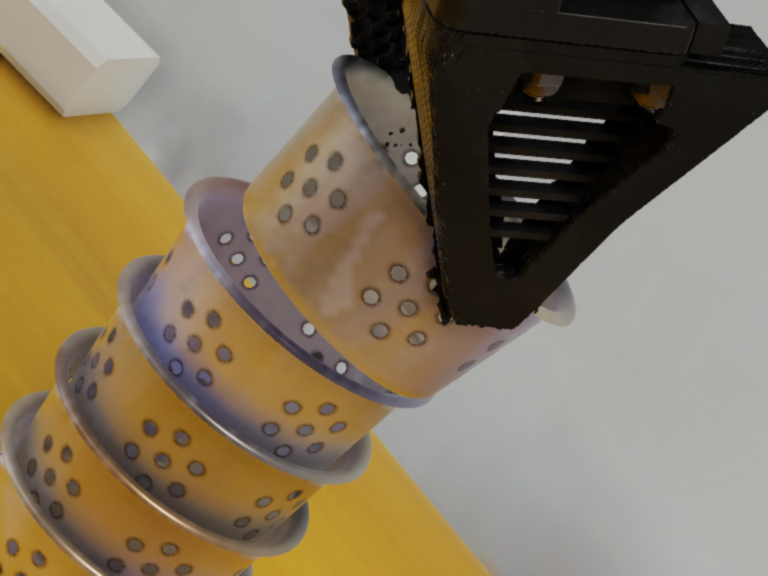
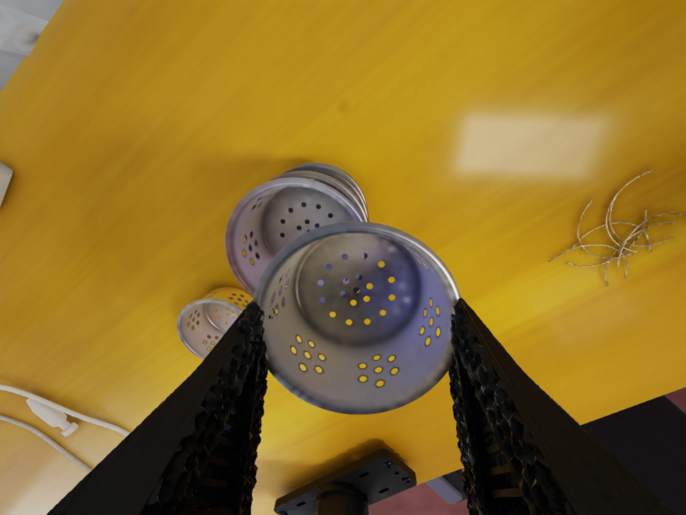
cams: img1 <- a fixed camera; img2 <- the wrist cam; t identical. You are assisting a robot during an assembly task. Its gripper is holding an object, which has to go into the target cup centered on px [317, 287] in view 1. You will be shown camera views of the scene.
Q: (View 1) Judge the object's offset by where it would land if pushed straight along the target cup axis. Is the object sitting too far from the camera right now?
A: No
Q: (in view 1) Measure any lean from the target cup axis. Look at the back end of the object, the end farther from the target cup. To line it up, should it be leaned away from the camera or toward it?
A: Toward it
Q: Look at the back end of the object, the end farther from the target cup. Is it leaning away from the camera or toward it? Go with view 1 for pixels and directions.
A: Away
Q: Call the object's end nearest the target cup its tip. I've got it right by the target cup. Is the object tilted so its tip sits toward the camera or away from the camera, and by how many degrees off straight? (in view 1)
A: Tip toward the camera, 4°
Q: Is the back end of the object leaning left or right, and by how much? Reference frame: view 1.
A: Right, 7°
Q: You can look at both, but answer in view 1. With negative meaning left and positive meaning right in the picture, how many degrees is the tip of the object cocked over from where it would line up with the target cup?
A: -7°
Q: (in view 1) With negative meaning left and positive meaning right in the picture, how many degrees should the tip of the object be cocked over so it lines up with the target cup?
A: 7°
